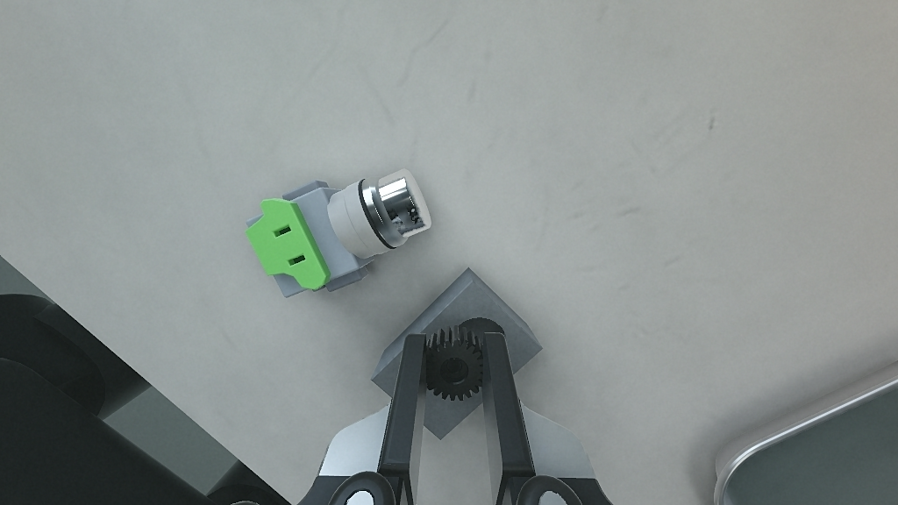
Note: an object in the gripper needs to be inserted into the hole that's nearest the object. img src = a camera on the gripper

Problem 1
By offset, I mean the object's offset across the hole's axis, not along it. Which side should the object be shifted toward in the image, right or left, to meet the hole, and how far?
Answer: Right, 9.8 mm
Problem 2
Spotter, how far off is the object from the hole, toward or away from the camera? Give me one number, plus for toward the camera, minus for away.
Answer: +3.9 mm
